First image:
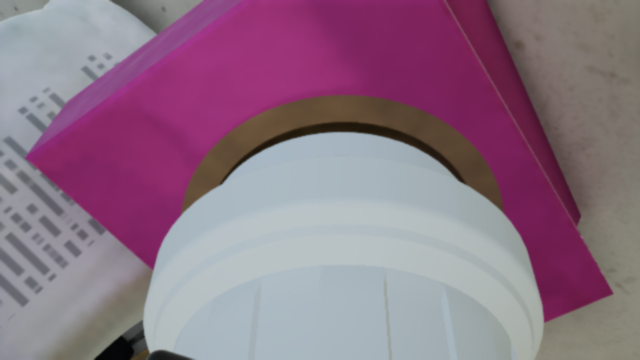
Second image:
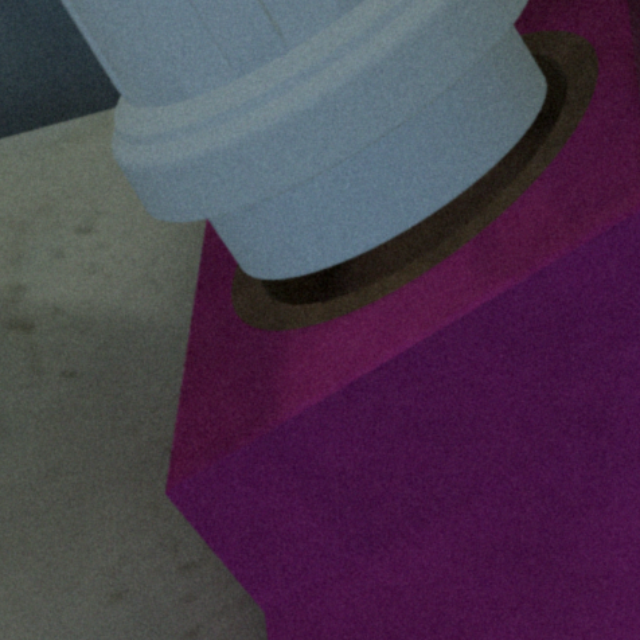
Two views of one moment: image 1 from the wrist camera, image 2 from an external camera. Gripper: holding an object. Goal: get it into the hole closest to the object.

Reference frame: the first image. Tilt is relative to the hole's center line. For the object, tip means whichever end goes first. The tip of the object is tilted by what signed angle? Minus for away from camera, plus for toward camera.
+5°
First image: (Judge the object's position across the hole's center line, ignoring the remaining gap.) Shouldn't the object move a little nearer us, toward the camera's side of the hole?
No
